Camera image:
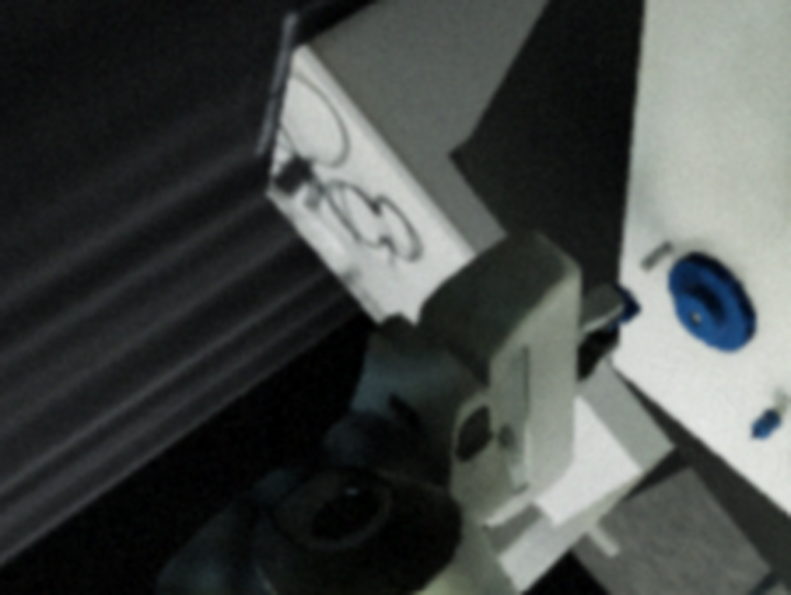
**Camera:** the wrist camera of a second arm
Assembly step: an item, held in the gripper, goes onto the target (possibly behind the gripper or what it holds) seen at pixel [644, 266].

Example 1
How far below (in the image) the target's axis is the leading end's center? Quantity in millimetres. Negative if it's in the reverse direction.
+8

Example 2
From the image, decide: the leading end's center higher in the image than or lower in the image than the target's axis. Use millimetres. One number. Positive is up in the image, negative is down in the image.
-8

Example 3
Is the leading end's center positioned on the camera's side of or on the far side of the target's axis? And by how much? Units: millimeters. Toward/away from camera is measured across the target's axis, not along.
Unclear from this view: somewhere between 0 mm and 16 mm to the far side. I'd look again from closer, or from another side.

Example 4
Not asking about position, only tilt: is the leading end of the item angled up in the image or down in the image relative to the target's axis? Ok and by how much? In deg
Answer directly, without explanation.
up, 0.4 degrees

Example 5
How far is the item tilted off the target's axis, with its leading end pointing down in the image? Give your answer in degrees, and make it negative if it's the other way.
-0.4

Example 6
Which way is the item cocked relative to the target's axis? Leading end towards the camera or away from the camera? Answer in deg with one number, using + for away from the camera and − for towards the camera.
-0.2
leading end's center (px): (626, 299)
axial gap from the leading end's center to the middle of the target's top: 20 mm
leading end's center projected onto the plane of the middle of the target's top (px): (649, 281)
